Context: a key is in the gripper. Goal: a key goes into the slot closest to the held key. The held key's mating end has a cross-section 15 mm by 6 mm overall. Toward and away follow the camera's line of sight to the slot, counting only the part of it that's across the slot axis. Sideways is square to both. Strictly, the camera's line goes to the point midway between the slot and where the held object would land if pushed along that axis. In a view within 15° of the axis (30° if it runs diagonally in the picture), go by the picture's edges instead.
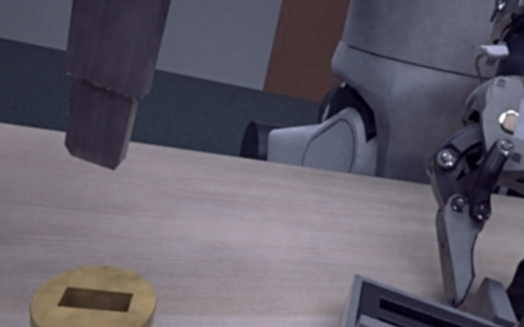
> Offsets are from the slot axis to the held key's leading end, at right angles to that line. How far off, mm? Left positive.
2.6 mm
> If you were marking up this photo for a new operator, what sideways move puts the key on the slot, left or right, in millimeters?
Right, 2.6 mm
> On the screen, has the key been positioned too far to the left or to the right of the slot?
It has been positioned too far to the left.
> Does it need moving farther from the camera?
No.
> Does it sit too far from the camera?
Yes.
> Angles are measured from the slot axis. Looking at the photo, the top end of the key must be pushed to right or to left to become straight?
left
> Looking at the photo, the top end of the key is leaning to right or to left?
right
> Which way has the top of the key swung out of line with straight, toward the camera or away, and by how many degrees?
Toward the camera, 8.7°
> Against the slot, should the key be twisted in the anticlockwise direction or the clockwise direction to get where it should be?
anticlockwise
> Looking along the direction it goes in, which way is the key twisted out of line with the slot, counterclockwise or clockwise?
It's twisted 8.1° clockwise out of line.
